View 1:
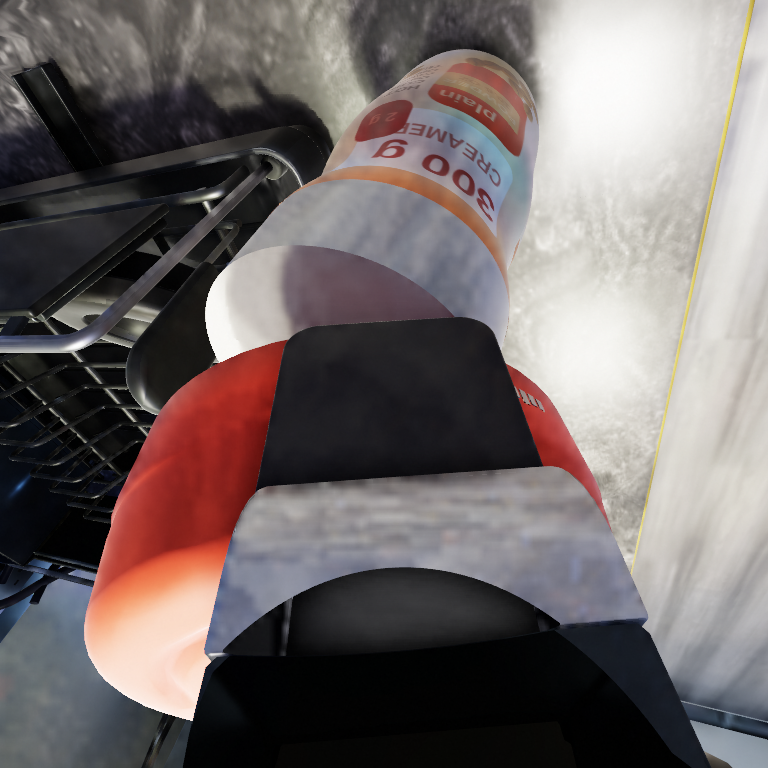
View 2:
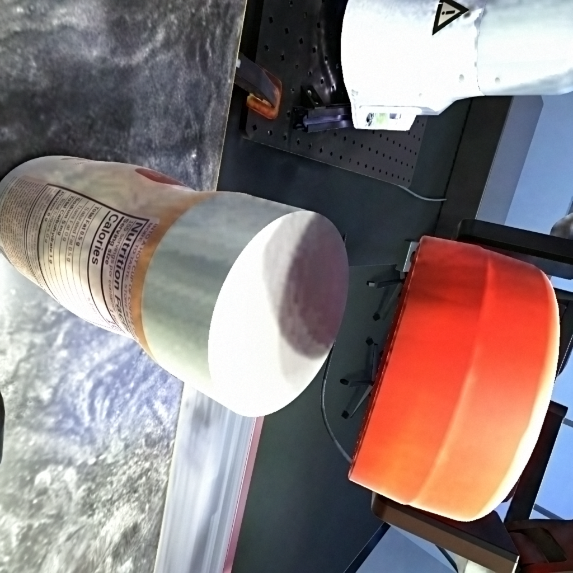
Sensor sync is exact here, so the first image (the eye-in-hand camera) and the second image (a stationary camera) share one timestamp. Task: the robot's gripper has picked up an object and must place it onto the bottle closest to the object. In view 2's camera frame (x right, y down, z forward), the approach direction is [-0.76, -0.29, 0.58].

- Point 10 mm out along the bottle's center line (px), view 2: (319,329)
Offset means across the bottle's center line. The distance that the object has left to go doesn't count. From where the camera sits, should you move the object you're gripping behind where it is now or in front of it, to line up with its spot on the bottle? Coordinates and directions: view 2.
In front
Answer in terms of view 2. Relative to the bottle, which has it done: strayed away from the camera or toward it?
away
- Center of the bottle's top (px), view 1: (340,375)
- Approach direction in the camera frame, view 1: [0.29, -0.70, 0.66]
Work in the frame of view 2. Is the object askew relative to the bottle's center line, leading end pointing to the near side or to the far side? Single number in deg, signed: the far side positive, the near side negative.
-20.0
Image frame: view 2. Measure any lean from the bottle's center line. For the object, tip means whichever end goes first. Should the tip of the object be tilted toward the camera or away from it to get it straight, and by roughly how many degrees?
Away from the camera, 20.0°
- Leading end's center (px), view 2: (383,354)
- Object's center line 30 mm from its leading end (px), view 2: (489,388)
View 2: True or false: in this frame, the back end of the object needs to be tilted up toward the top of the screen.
False
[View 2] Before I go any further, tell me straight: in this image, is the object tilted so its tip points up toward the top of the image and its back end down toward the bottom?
No
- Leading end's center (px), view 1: (363,485)
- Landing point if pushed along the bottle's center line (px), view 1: (399,389)
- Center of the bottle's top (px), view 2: (293,317)
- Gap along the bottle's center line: 25.6 mm
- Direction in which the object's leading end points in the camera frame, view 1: [-0.06, -0.67, 0.74]
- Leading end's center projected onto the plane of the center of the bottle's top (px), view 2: (315,324)
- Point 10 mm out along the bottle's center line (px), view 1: (323,407)
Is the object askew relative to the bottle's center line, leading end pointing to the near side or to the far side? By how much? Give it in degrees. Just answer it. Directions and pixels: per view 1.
Far side, 10.7°
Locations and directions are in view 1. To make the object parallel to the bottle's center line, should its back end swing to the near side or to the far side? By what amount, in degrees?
Far side, 10.7°
